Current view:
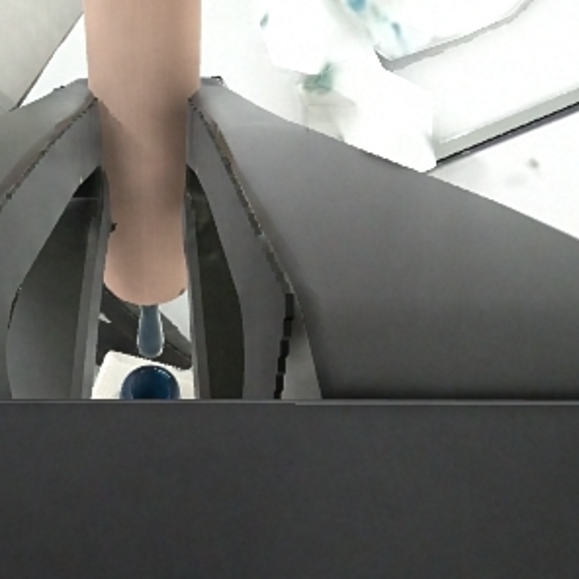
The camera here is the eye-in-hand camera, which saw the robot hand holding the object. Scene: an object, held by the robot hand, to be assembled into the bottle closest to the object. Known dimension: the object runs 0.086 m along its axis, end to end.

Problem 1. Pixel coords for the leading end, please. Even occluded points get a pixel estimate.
(150,351)

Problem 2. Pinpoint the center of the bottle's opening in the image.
(150,387)

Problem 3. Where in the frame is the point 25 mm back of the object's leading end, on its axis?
(148,267)

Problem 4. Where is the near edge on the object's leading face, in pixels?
(150,361)

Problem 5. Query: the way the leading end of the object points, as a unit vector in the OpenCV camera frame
[0.01, 0.71, 0.70]

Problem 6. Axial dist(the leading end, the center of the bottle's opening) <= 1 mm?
no

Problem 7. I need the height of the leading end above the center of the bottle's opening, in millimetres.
9.8

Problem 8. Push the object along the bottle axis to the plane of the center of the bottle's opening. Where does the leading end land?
(151,379)

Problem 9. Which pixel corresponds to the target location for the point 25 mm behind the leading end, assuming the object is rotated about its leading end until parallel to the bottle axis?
(149,264)

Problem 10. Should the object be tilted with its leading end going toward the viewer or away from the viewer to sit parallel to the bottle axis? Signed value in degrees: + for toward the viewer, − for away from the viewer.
1

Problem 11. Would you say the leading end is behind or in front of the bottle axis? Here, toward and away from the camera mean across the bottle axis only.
behind

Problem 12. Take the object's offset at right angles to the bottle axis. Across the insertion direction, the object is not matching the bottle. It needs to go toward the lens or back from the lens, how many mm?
Toward the lens, 1.7 mm.
